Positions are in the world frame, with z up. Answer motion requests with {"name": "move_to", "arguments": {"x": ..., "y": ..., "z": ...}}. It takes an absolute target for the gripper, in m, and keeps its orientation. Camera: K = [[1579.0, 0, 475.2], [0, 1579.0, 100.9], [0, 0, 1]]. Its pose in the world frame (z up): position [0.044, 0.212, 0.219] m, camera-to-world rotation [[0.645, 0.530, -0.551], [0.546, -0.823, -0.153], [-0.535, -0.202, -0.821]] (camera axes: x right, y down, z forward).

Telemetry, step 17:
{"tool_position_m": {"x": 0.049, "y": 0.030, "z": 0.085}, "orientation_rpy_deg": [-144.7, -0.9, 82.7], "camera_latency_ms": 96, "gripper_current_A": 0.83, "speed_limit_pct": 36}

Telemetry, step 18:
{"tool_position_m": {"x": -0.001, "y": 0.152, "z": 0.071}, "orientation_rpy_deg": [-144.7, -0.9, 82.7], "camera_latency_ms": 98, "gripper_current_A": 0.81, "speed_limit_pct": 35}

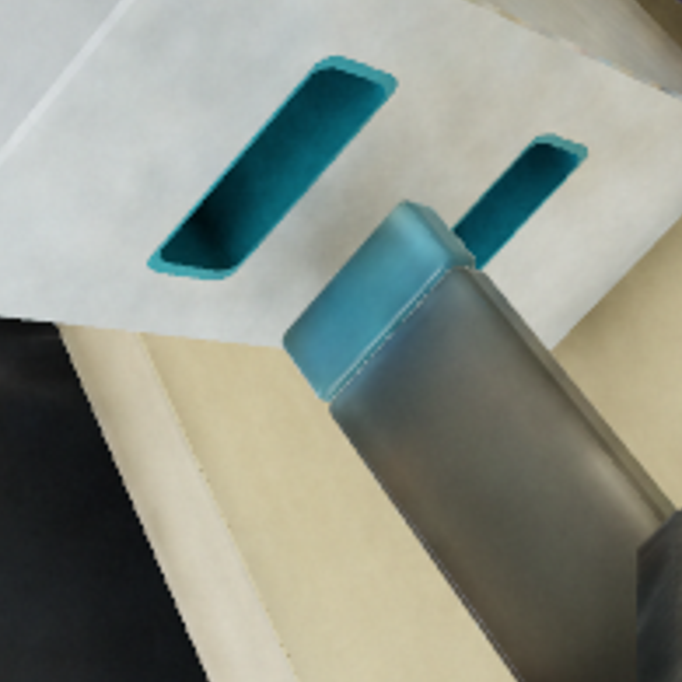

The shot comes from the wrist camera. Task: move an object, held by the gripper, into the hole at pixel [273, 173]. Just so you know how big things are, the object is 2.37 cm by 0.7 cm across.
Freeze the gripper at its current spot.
{"name": "move_to", "arguments": {"x": -0.001, "y": 0.152, "z": 0.071}}

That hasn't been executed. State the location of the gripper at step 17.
{"x": 0.049, "y": 0.030, "z": 0.085}

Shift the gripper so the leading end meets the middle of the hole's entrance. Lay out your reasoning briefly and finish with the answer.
Now at {"x": -0.001, "y": 0.152, "z": 0.071}
Move by {"x": -0.005, "y": 0.007, "z": 0.016}
x: -0.001 - 0.005 = -0.006
y: 0.152 + 0.007 = 0.159
z: 0.071 + 0.016 = 0.087
So: {"name": "move_to", "arguments": {"x": -0.006, "y": 0.159, "z": 0.087}}
